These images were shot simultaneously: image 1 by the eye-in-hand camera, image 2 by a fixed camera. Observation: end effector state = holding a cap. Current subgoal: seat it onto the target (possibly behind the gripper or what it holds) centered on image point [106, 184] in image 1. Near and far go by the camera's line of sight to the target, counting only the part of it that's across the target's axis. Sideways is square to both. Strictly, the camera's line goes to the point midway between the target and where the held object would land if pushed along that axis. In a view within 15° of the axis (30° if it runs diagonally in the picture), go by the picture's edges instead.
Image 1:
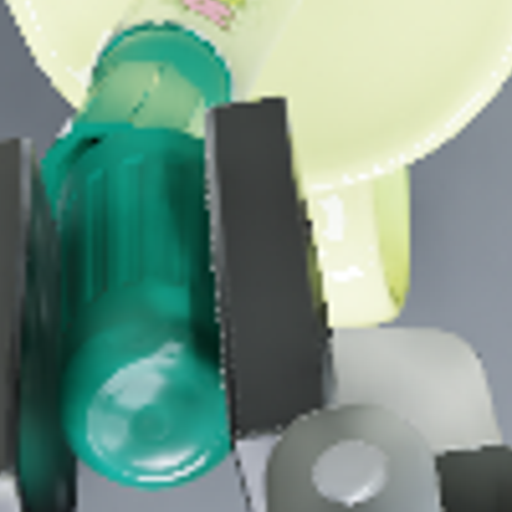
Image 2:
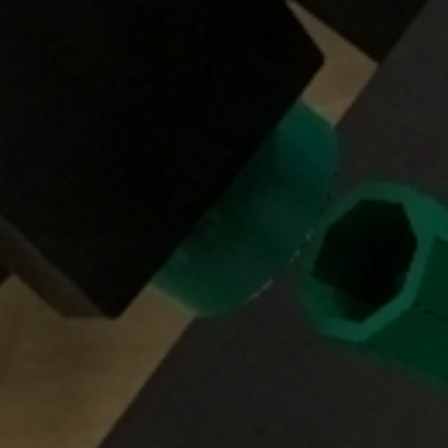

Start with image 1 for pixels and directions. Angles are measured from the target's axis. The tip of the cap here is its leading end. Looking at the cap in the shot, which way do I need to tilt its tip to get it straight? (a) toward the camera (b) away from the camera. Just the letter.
b
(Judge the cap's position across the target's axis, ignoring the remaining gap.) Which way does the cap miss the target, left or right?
right
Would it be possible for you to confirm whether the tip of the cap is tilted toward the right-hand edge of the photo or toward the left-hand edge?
It is tilted toward the left-hand edge.
